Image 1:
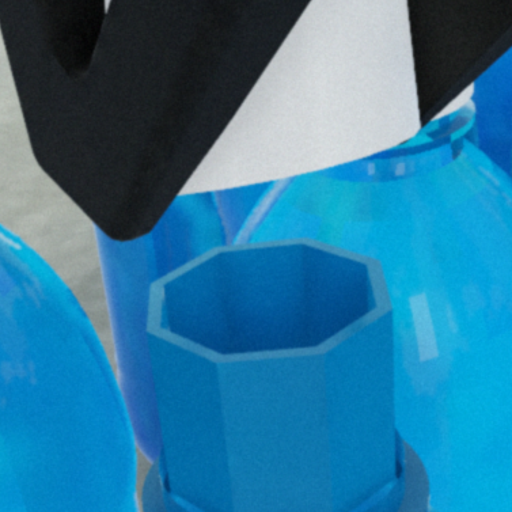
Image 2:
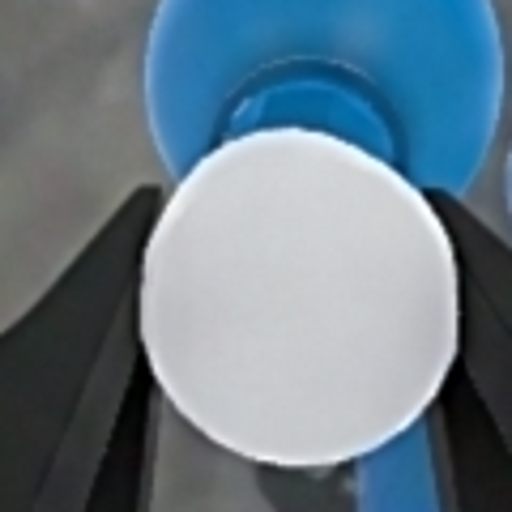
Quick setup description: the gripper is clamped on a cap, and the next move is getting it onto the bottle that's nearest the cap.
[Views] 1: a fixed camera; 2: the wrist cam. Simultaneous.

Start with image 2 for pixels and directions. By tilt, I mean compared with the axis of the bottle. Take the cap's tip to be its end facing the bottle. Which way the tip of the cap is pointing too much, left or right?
It points too much to the left.

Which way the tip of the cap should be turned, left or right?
It should be turned to the right.

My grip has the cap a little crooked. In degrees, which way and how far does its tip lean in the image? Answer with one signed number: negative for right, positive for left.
4°

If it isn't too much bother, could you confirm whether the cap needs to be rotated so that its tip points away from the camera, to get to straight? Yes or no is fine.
No

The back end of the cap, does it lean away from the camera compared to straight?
No

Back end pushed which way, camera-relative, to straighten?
Away from the camera.
